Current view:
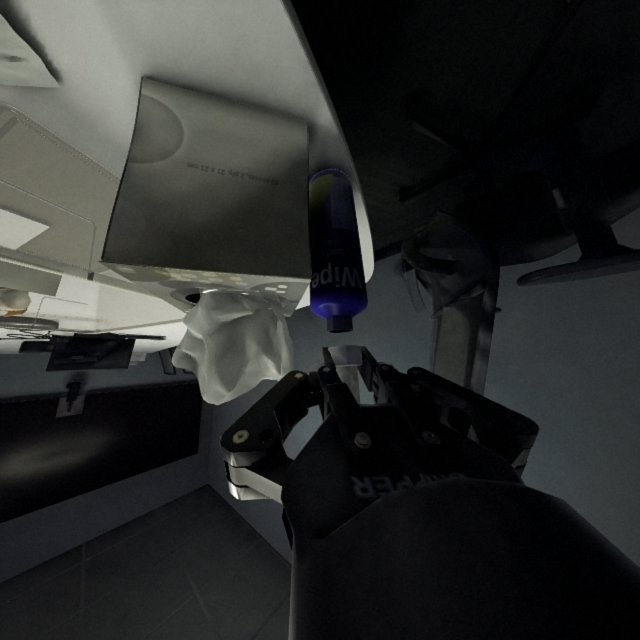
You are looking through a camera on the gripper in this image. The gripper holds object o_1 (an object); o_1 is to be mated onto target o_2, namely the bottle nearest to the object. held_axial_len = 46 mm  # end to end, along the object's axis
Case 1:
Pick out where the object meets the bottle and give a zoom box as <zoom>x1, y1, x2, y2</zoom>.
<zoom>290, 310, 390, 410</zoom>
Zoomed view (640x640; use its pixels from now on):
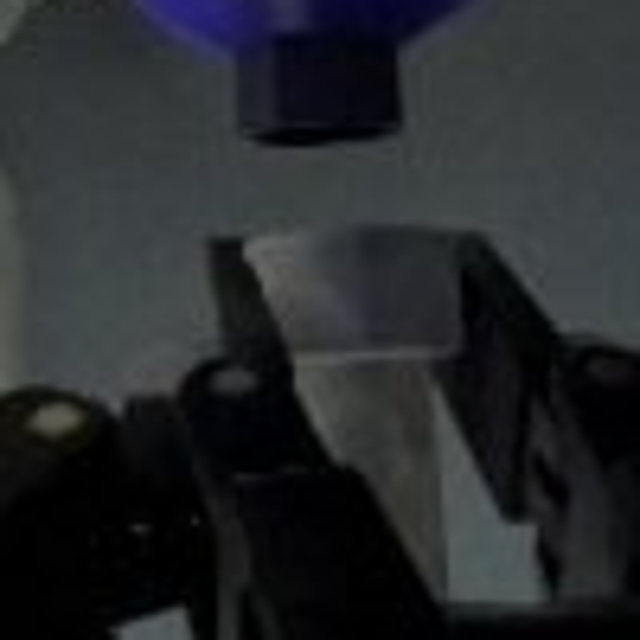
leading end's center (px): (349, 242)
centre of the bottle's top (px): (322, 135)
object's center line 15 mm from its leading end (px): (358, 355)
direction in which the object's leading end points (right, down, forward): [-0.04, -0.96, 0.29]
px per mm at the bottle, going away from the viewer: 1.1
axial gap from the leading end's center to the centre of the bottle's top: 14.1 mm
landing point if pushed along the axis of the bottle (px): (342, 139)
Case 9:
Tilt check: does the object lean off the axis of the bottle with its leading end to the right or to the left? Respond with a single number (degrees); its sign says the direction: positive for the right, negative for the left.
-0.5
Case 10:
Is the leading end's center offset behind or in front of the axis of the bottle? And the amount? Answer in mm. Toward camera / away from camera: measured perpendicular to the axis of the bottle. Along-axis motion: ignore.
Hard to tell from this view: probably between 7.0 mm in front and 18.0 mm behind. A closer look or another angle would help.
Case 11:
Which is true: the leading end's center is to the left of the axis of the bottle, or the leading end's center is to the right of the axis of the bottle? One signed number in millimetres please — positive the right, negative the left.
2.7
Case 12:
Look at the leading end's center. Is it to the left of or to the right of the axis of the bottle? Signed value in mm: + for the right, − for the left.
2.7
